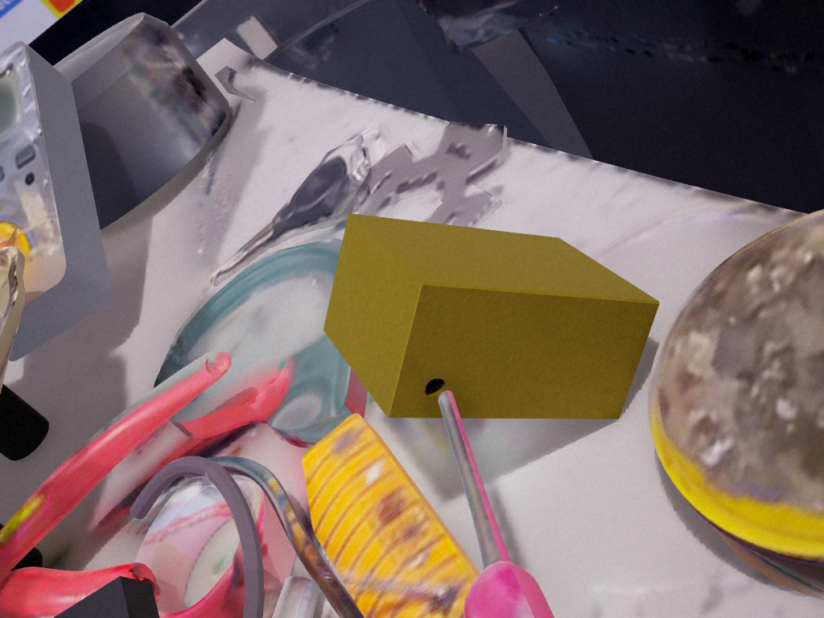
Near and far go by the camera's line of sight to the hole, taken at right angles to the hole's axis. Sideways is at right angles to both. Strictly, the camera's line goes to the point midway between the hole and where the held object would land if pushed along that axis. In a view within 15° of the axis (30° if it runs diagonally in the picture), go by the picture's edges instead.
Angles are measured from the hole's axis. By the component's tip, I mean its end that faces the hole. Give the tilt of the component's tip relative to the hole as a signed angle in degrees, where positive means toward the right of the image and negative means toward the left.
+13°
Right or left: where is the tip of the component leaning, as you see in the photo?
right
